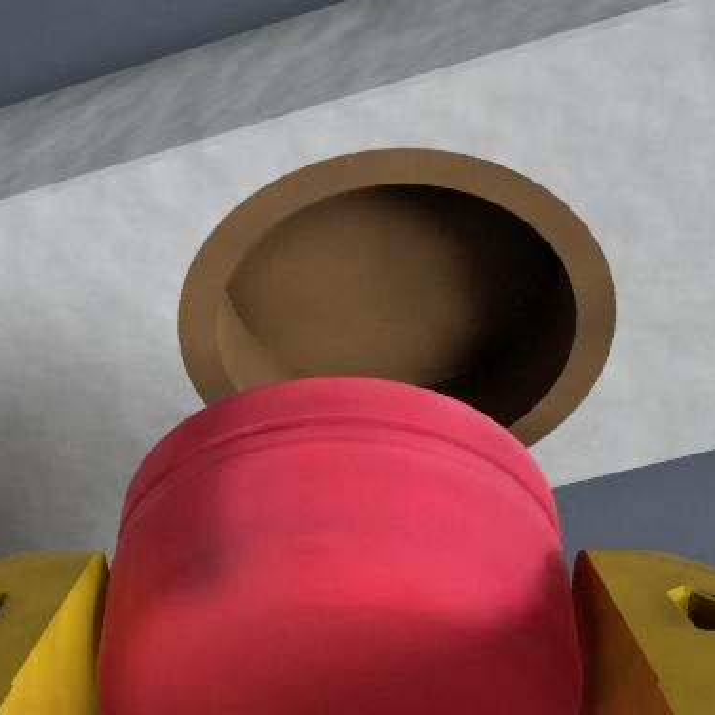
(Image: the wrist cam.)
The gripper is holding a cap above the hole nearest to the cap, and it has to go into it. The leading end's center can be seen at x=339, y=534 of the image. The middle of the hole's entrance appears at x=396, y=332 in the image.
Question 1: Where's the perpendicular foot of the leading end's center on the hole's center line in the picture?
x=415, y=586

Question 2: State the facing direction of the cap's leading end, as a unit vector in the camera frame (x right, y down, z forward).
[0.01, -0.63, 0.78]

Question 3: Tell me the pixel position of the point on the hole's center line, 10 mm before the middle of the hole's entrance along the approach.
x=402, y=408

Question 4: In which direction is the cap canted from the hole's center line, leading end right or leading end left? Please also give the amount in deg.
Right, 1 degree

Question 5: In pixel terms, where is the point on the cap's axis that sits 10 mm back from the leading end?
x=338, y=647

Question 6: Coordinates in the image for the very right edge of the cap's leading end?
x=557, y=527

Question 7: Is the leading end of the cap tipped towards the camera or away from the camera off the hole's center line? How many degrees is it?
0 degrees

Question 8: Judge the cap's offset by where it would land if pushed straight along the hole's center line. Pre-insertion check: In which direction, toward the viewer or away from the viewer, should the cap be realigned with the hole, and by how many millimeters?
Away from the viewer, 6.1 mm

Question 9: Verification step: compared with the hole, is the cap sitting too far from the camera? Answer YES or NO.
NO

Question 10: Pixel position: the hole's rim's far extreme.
x=400, y=460

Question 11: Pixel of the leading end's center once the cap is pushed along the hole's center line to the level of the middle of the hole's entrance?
x=333, y=282

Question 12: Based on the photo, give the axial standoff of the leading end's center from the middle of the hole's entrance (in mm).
29.3 mm
